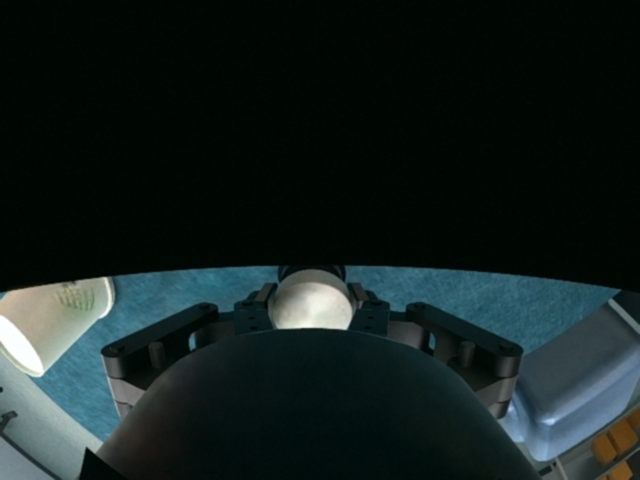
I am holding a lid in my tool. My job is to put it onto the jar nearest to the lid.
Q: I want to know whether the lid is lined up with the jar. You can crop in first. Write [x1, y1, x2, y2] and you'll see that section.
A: [240, 250, 350, 360]
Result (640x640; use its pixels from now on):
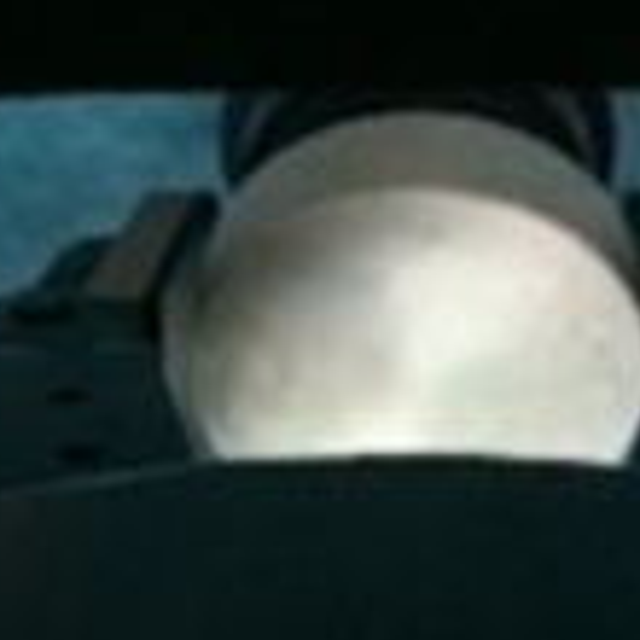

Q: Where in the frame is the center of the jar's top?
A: x=415, y=224

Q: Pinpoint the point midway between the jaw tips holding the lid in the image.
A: x=420, y=307

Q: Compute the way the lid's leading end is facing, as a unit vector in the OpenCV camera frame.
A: [-0.02, -0.44, 0.90]

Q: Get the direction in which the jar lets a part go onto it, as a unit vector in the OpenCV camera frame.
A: [-0.01, -0.42, 0.91]

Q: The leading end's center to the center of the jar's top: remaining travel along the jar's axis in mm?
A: 9 mm

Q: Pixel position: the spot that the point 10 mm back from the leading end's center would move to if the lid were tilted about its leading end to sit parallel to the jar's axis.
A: x=419, y=364

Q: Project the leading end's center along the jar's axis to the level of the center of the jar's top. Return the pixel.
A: x=421, y=242

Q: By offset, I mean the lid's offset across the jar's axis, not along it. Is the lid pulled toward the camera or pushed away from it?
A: pushed

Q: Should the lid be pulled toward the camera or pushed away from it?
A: pulled
